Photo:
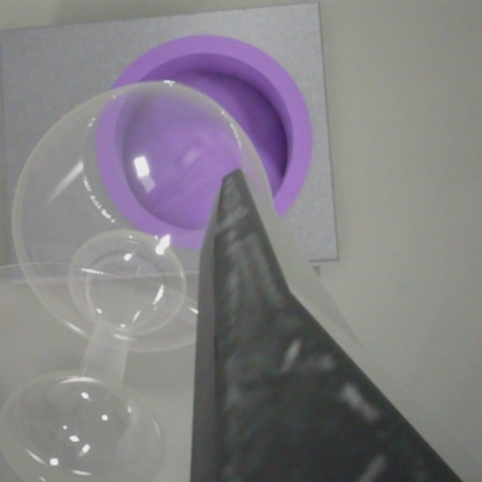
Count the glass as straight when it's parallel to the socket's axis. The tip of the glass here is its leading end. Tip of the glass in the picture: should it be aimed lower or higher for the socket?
lower
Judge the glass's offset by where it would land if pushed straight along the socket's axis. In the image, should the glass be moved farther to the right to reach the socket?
Yes
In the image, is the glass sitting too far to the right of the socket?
No
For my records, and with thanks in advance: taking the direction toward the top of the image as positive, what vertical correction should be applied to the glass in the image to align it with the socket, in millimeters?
+9 mm
